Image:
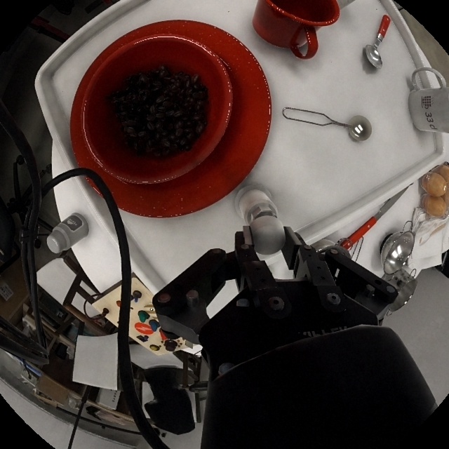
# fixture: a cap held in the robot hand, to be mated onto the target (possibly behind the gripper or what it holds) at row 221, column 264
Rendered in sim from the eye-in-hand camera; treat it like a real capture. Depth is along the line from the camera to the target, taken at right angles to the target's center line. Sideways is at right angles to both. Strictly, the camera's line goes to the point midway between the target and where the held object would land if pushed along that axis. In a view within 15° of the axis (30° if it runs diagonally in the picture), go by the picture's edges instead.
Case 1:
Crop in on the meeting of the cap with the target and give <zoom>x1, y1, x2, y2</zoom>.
<zoom>220, 150, 320, 250</zoom>
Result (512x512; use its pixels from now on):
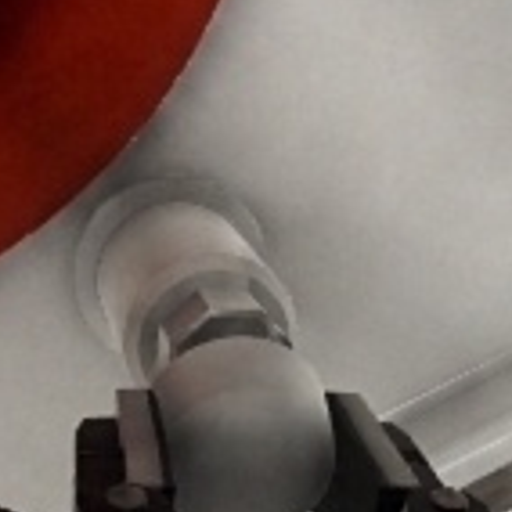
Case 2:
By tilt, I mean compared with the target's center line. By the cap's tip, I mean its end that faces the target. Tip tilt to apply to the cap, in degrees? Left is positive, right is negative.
+9°
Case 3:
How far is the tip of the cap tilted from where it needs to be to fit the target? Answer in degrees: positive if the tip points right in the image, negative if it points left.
+9°
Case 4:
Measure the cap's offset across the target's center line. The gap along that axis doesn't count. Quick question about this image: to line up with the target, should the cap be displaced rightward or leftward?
It should be displaced rightward.
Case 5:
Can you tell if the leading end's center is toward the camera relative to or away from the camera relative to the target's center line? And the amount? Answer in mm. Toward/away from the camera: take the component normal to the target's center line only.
Toward, 3.4 mm
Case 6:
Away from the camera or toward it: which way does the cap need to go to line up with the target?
away
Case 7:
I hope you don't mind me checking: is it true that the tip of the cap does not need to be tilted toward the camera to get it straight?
Yes
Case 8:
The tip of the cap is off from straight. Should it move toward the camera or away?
away
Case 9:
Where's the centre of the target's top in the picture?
(229, 368)
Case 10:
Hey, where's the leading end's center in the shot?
(234, 418)
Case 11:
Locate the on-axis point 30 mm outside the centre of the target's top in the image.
(269, 436)
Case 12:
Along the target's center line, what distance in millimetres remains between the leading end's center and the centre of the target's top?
24.8 mm
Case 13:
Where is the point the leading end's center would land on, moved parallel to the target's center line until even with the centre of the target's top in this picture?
(205, 364)
